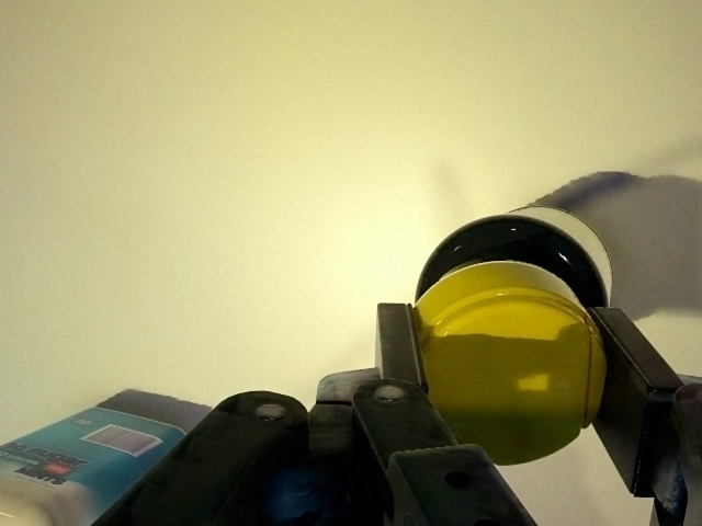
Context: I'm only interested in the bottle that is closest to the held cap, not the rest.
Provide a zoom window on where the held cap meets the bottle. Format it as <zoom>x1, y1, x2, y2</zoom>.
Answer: <zoom>310, 150, 660, 500</zoom>
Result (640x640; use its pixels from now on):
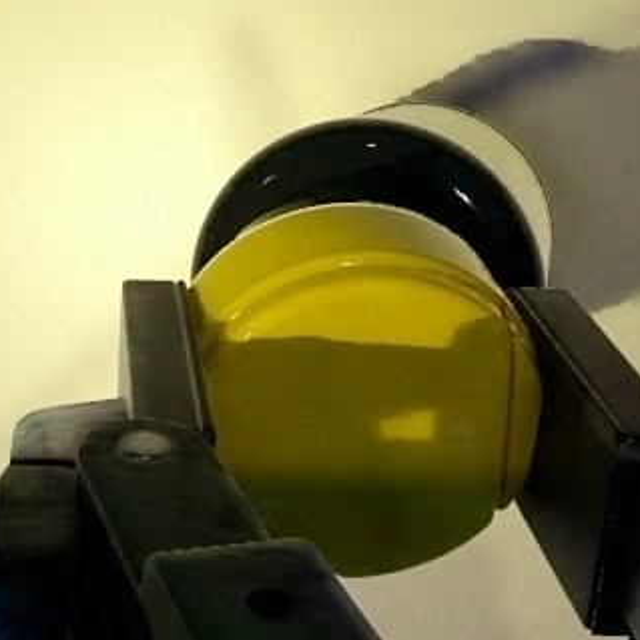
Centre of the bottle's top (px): [329, 328]
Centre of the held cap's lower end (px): [336, 354]
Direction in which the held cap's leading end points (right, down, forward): [-0.02, -0.45, 0.89]
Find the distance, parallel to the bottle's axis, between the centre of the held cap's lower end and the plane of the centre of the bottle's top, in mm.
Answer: Hard to tell from nearly end-on: about 3 to 22 mm. A look from the side would settle it.
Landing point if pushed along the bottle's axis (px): [348, 339]
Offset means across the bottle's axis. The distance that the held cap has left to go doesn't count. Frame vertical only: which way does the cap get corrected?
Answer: Toward the top
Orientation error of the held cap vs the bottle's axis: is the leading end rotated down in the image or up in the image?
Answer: Up
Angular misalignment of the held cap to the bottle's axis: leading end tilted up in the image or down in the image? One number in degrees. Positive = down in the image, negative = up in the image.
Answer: -21
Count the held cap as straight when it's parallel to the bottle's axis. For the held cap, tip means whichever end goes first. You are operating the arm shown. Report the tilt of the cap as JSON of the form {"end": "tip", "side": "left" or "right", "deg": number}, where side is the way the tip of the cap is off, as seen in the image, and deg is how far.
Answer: {"end": "tip", "side": "left", "deg": 19}
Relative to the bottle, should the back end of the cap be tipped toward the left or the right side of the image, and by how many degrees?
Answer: Toward the left side, 19 degrees
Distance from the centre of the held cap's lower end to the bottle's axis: 2.7 mm
